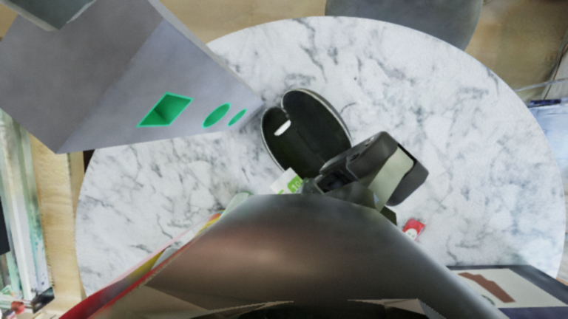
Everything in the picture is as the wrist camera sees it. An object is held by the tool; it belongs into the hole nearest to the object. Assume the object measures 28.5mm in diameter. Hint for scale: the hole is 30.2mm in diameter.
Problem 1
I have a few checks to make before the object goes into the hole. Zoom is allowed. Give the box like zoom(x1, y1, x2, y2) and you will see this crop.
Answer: zoom(180, 50, 330, 200)
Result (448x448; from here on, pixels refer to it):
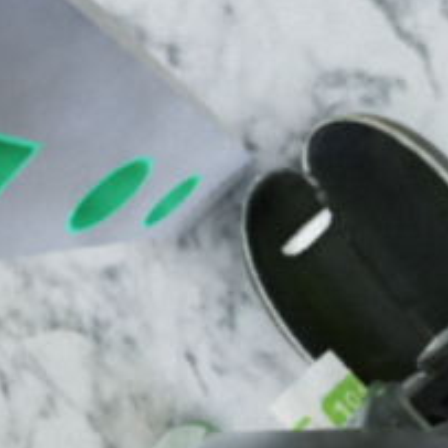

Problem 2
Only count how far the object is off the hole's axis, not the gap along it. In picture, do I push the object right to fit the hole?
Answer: No

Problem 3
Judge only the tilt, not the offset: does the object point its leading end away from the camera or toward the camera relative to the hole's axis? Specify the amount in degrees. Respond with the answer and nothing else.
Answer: Away, 13°

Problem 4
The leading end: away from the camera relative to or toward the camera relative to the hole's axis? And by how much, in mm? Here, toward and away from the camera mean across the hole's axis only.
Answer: Unclear from this view: probably between 2 mm toward and 8 mm away. A closer look or another angle would help.
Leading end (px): [299, 378]
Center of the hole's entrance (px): [110, 195]
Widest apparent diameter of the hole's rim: 99 px
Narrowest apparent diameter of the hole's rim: 30 px
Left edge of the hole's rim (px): [73, 228]
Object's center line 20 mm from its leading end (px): [340, 422]
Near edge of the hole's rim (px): [99, 184]
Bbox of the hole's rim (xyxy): [70, 161, 148, 229]
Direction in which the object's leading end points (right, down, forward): [-0.69, -0.72, 0.08]
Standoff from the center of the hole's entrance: 83 mm
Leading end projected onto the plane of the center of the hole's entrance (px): [119, 190]
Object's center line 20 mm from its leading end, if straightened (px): [338, 420]
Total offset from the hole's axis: 4 mm
